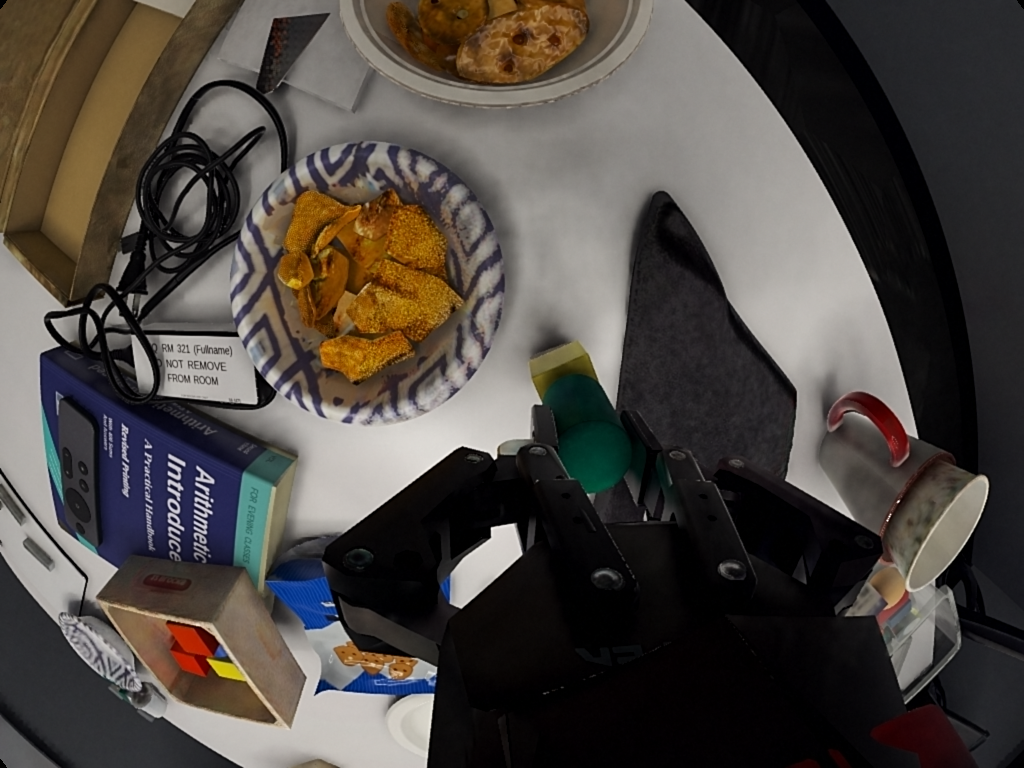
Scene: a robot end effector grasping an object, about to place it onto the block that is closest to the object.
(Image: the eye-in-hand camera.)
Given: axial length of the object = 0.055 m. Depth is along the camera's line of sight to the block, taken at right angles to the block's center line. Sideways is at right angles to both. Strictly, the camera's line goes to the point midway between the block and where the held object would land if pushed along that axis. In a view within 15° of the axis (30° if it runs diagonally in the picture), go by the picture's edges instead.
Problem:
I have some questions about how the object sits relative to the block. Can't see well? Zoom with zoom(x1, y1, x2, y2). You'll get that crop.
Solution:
zoom(480, 310, 640, 470)
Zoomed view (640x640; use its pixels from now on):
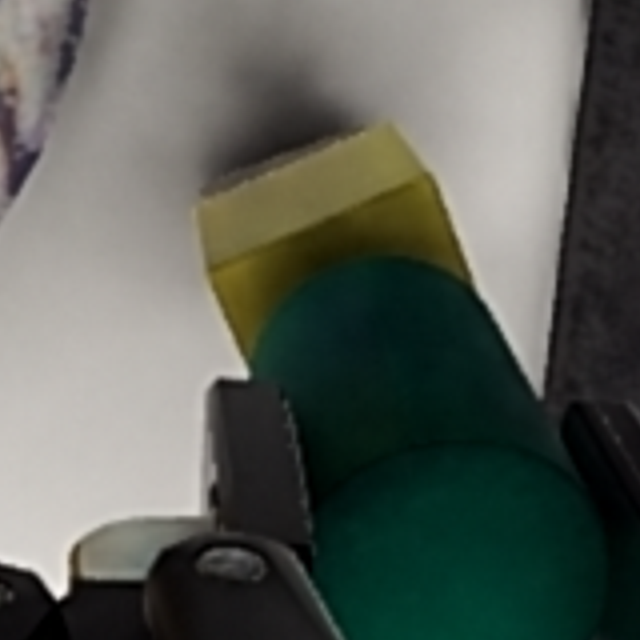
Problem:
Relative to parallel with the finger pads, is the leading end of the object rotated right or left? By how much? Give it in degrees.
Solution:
0.9 degrees right
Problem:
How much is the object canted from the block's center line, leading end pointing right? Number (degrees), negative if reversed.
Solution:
+3.8
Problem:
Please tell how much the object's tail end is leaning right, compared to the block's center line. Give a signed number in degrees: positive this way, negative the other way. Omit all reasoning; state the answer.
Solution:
-3.8
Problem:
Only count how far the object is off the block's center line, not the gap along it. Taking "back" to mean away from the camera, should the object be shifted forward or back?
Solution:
forward
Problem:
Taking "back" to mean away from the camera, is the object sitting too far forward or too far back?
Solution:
too far back
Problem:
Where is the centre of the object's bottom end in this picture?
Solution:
[377, 376]
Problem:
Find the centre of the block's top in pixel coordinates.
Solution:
[362, 328]
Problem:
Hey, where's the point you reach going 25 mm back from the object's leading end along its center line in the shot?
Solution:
[406, 465]
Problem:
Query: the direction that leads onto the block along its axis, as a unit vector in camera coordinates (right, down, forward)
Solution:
[-0.05, -0.31, 0.95]
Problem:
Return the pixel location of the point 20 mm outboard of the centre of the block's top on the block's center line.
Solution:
[395, 388]
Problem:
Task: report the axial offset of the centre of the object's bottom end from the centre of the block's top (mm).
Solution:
7.0
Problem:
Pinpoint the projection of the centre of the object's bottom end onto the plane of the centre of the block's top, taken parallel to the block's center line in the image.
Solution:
[366, 355]
